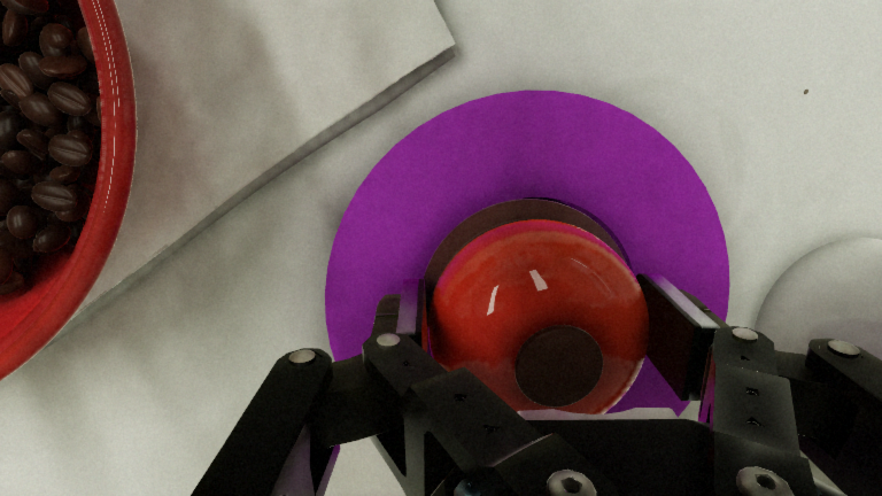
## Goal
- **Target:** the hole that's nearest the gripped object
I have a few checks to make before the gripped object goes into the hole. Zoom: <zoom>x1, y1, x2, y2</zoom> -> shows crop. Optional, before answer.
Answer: <zoom>290, 16, 770, 496</zoom>
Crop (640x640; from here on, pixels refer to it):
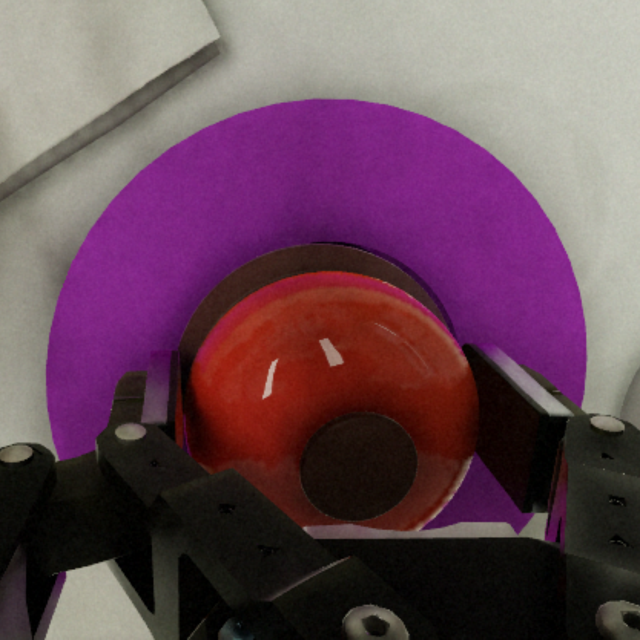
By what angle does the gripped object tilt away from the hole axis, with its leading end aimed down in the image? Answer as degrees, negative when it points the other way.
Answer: -6
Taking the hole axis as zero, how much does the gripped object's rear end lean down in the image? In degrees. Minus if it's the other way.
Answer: 6
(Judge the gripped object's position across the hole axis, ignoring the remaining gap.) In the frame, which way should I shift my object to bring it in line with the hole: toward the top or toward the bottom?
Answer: bottom
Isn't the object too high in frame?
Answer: Yes
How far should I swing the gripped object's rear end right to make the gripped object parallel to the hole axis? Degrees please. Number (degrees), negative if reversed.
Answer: 2
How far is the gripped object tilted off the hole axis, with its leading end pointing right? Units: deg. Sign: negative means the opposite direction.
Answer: 2
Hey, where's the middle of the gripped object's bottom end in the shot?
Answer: [311, 383]
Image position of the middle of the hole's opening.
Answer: [325, 383]
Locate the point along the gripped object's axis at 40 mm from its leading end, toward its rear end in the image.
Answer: [352, 457]
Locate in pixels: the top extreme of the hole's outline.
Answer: [329, 241]
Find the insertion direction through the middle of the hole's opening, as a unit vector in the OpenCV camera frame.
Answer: [-0.08, -0.15, 0.99]
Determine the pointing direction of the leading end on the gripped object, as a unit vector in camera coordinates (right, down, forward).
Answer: [-0.04, -0.26, 0.97]
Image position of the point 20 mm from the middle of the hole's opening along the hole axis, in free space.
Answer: [348, 405]
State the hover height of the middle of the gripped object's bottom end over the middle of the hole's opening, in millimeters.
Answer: 4.1 mm
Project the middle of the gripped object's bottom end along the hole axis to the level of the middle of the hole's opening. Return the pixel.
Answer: [307, 379]
